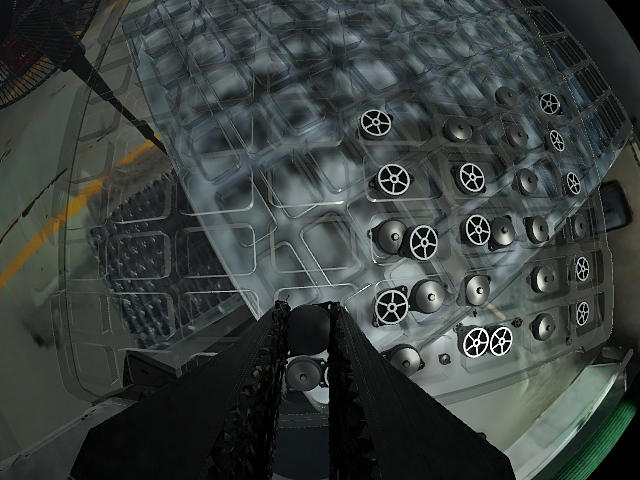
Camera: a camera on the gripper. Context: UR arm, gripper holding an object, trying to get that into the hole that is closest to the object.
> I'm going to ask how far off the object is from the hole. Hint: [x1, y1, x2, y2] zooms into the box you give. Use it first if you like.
[220, 220, 390, 390]
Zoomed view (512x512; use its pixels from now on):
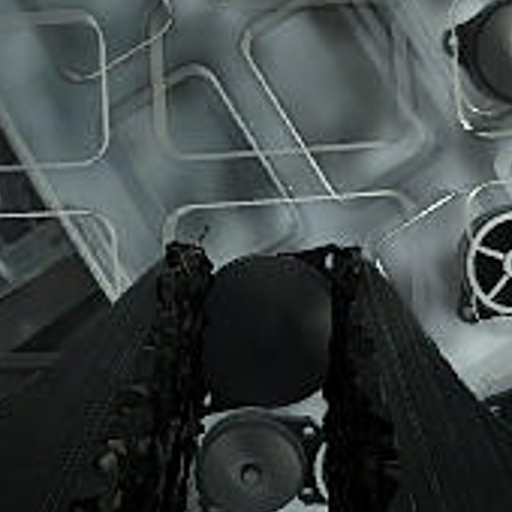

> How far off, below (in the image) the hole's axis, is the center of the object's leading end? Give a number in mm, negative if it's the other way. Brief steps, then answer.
Leading end at [268, 329], hole at [295, 280]
Gap along the axis ≈ 31.2 mm
Pushed straight in, it lands at [270, 290]
Its miss has a component of 10.3 px toward the bottom of the picture
Scale that way ≈ 6.17 px/mm
Offset = 10.3 / 6.17 = 1.7 mm
=> 1.7

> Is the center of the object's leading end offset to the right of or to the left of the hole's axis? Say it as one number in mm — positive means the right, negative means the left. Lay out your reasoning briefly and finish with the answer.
Leading end at [268, 329], hole at [295, 280]
Gap along the axis ≈ 31.2 mm
Pushed straight in, it lands at [270, 290]
Its miss has a component of 25.2 px to the left
Scale that way ≈ 6.31 px/mm
Offset = 25.2 / 6.31 = 4.0 mm
=> -4.0

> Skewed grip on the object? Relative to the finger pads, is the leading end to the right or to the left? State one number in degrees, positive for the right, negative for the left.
-1

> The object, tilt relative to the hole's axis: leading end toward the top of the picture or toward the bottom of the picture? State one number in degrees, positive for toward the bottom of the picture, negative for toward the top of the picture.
8

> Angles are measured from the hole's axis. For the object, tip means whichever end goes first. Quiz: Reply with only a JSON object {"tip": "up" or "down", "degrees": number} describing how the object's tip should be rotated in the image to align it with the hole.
{"tip": "up", "degrees": 8}

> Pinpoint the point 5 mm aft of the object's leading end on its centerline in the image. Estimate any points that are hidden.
[268, 332]

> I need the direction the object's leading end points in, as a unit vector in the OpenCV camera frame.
[-0.04, 0.26, 0.97]

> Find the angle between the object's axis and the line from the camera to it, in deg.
3°

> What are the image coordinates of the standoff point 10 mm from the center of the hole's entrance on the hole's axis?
[296, 289]

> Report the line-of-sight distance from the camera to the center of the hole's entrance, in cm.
13.7 cm

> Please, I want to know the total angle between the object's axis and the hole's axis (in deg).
9°
